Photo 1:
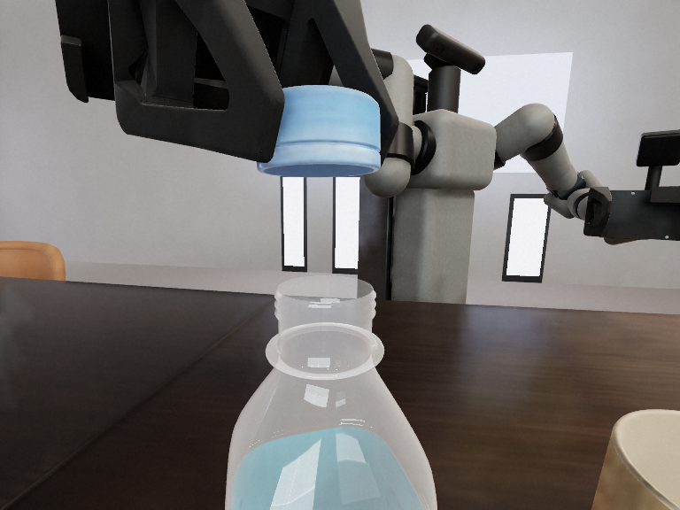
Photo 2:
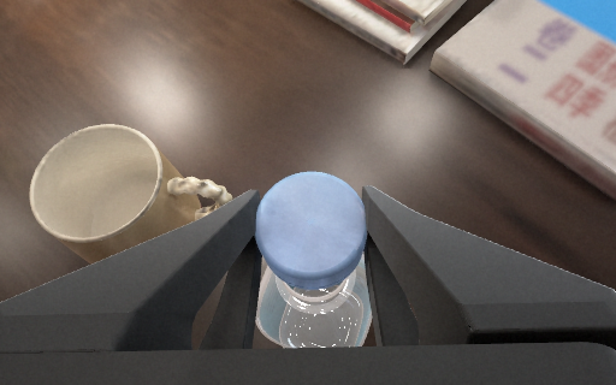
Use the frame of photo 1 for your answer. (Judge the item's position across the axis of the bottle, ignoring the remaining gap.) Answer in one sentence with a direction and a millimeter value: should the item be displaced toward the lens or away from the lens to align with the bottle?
It should be displaced 1.1 mm toward the lens.
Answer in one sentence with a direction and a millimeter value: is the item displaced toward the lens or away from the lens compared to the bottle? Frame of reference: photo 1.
It is displaced 1.1 mm away from the lens.
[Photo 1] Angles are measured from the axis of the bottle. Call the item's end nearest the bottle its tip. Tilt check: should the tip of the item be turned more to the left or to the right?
left
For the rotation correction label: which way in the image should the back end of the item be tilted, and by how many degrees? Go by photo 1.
Right, 1.5°
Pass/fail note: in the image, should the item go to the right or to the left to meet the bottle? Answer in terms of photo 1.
To the right
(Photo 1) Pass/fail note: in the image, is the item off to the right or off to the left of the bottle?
Off to the left
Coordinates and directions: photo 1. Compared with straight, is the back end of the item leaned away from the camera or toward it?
Away from the camera
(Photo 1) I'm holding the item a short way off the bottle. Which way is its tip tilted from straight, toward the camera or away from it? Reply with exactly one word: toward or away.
toward
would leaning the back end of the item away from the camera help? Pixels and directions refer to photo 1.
no
